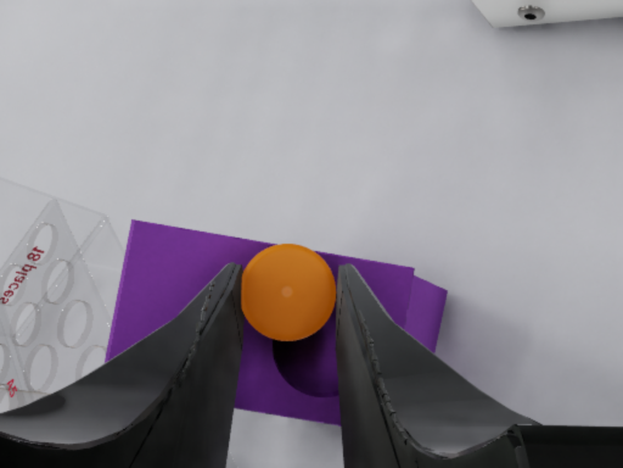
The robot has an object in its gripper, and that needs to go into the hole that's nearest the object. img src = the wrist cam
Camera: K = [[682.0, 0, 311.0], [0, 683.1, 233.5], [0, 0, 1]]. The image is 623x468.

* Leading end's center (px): [289, 293]
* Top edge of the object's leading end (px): [289, 247]
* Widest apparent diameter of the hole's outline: 105 px
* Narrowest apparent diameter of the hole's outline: 102 px
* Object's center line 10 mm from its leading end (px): [287, 291]
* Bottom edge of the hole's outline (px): [323, 397]
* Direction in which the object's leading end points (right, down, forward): [0.02, 0.12, 0.99]

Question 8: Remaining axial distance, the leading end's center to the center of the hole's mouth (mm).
Unclear when looking along the axis: roughly 0 to 6 mm. A look from the side would settle it.
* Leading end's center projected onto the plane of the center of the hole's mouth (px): [289, 293]

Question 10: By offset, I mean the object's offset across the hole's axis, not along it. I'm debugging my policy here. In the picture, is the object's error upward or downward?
Upward

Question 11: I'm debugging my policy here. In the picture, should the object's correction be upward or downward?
Downward

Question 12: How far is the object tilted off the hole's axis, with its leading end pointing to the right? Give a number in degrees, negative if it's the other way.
3
